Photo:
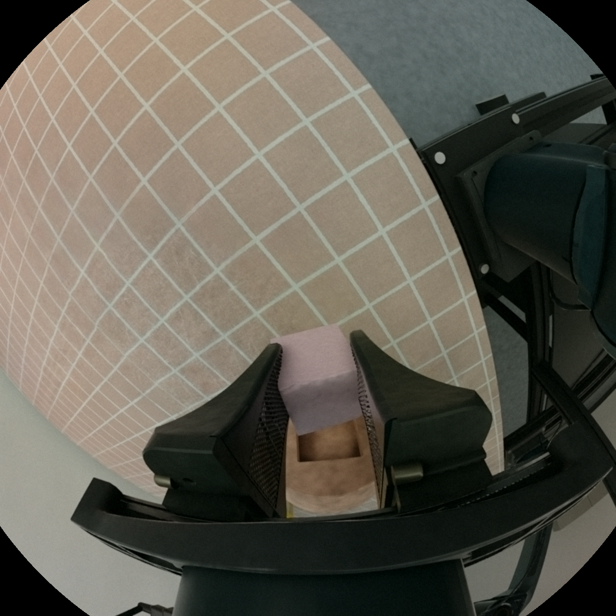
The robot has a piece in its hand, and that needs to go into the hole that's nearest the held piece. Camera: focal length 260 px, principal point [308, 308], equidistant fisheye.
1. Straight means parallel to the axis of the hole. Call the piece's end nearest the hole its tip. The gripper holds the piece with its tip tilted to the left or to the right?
The tip is tilted to the right.
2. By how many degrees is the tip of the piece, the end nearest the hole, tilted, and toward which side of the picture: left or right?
6° to the right
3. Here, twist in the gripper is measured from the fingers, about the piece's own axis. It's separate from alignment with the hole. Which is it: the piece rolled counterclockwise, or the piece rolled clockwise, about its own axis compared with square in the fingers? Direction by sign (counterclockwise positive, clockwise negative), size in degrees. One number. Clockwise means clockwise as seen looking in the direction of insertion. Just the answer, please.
11
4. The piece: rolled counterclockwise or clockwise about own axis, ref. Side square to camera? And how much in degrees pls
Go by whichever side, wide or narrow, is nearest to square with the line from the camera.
3° counterclockwise
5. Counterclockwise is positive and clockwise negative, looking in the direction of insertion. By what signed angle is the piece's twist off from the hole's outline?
+10°
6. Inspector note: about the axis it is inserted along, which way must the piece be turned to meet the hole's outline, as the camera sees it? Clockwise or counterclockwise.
clockwise
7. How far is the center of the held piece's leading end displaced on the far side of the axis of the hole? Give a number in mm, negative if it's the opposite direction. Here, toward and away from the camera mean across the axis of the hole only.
0.1
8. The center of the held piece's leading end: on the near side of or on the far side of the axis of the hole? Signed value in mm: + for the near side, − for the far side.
-0.1
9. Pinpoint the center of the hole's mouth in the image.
[326, 432]
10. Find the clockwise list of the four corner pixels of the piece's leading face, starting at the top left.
[285, 386], [346, 369], [368, 415], [294, 437]
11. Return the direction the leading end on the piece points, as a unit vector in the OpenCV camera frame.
[0.20, 0.87, 0.45]
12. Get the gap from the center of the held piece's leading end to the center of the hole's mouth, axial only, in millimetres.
29.4
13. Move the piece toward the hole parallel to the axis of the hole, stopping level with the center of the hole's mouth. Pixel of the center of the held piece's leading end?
[326, 432]
